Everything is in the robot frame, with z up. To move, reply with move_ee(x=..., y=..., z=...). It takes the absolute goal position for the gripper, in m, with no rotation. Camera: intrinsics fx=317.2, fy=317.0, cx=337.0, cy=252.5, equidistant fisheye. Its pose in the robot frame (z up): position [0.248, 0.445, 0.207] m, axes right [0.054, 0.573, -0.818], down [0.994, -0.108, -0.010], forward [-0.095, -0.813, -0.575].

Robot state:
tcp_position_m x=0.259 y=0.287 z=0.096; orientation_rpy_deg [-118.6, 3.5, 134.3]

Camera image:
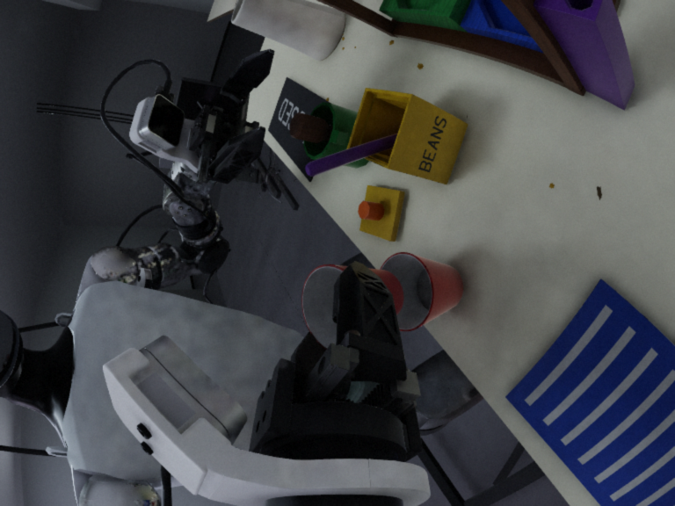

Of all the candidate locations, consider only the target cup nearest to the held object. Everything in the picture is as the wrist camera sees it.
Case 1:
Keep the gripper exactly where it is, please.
move_ee(x=0.259, y=0.287, z=0.096)
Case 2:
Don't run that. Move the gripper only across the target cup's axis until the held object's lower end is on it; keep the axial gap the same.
move_ee(x=0.258, y=0.300, z=0.096)
